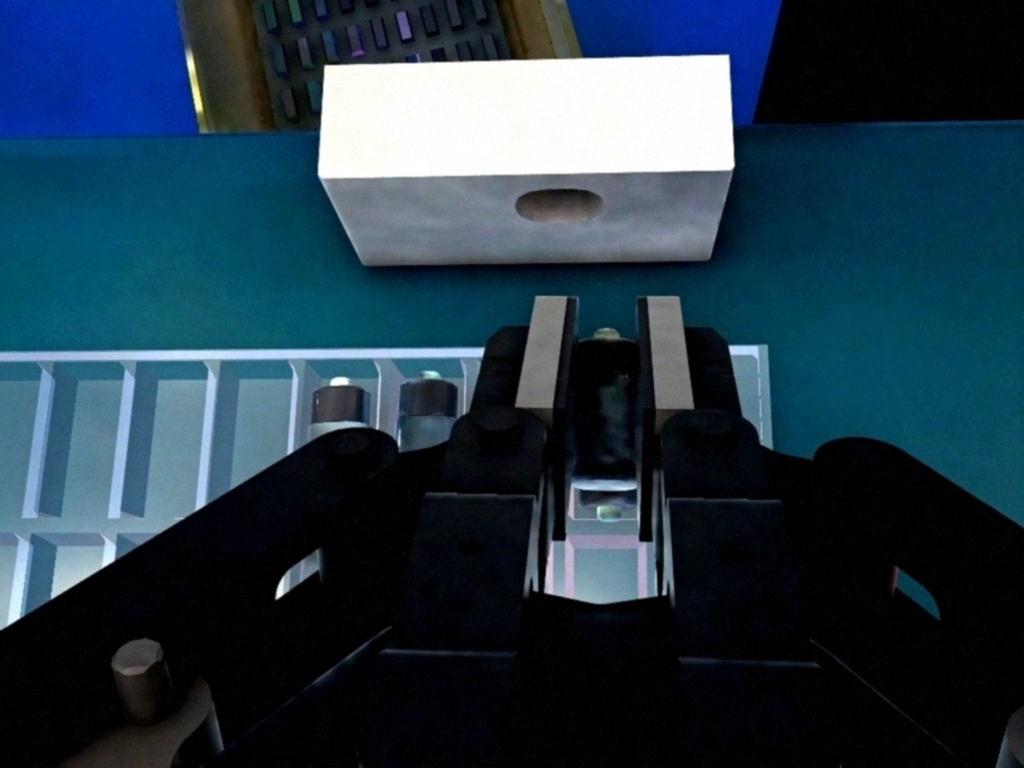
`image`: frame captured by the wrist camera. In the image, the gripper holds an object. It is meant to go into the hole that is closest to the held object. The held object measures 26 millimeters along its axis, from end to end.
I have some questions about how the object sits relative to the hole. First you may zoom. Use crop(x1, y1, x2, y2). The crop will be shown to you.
crop(290, 0, 820, 530)
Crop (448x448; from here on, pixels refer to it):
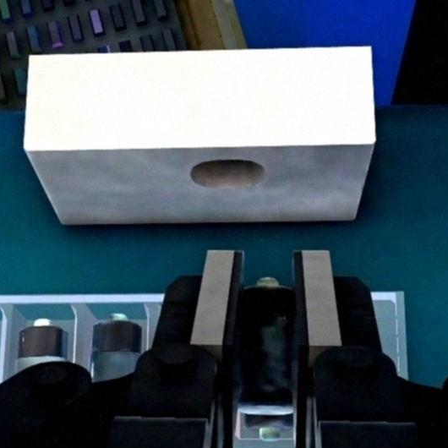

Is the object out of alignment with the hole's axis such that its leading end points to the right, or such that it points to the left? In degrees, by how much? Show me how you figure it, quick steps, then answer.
Leading end at [267, 280]
20 mm back along its center line: [266, 377]
If it were straight, that would be at [268, 377]
The difference has a component of 2.2 px to the left
At about 5.16 px/mm, that's 2.2 / 5.16 = 0.4 mm
Its tail end leans asin(0.4 / 20) = 1° that way, so its leading end points to the right
Answer: 1 deg right

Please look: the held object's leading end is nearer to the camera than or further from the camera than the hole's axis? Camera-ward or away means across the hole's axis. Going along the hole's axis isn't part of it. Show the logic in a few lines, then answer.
Leading end at [267, 280], hole at [227, 174]
Gap along the axis ≈ 25.2 mm
Pushed straight in, it lands at [265, 165]
Its miss has a component of 8.7 px nearer to the camera
Scale that way ≈ 2.06 px/mm
Offset = 8.7 / 2.06 = 4.2 mm
Answer: Nearer

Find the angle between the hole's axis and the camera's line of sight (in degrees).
65

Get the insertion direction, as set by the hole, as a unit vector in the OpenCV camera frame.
[0.01, -0.96, 0.28]

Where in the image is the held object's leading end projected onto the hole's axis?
[228, 287]
